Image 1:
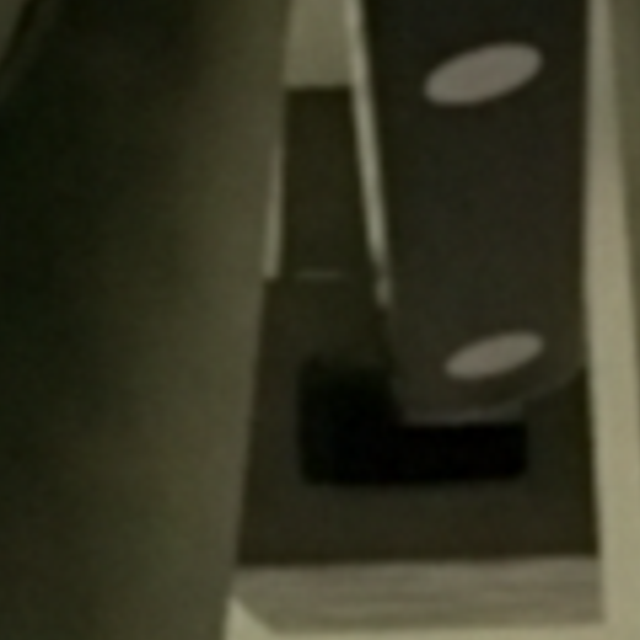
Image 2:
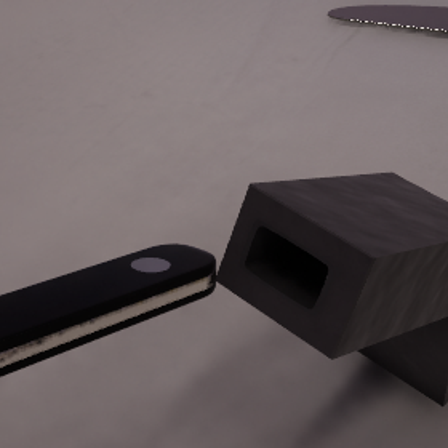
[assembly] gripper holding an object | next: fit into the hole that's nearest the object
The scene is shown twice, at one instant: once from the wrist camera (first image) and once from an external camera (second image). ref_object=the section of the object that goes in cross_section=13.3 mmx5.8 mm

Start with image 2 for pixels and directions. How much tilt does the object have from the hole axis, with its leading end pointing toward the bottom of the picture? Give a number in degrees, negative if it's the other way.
-7

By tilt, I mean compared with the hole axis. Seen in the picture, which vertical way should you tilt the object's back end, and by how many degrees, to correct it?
Up, 7°

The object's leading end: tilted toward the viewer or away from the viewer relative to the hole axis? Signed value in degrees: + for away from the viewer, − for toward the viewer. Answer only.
-7

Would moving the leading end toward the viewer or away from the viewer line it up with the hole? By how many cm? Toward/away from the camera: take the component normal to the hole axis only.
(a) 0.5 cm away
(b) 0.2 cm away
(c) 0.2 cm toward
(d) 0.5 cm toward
d

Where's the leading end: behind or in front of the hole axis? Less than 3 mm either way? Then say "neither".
behind

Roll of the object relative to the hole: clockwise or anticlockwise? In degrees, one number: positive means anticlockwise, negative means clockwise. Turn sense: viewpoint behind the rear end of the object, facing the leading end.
13

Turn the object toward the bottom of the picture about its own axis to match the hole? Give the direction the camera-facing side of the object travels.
yes

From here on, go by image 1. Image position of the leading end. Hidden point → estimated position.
(485, 375)

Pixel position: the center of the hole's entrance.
(410, 416)

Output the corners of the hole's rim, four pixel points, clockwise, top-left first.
(295, 353), (522, 345), (528, 479), (297, 487)

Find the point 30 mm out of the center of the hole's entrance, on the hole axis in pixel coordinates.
(385, 350)

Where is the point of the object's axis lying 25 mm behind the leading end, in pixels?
(480, 245)

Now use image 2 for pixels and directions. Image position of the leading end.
(204, 262)

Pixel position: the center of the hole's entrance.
(285, 267)

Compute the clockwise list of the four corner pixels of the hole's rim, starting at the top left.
(259, 222), (331, 267), (312, 312), (242, 267)

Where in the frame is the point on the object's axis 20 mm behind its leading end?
(114, 294)

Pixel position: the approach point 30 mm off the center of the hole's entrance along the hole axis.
(176, 289)

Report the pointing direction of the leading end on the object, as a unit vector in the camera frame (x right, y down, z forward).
[0.67, -0.24, 0.71]

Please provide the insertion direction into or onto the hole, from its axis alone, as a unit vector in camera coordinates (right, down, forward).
[0.60, -0.11, 0.79]

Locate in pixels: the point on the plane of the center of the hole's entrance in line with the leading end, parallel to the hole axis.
(259, 252)

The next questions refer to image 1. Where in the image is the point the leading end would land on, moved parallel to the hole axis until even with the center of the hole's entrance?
(493, 408)

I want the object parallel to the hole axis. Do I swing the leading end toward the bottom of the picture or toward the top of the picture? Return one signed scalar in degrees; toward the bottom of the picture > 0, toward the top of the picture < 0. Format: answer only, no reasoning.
-10

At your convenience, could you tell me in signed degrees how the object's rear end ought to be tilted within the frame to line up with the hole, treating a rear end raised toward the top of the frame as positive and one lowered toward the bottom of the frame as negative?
-10°
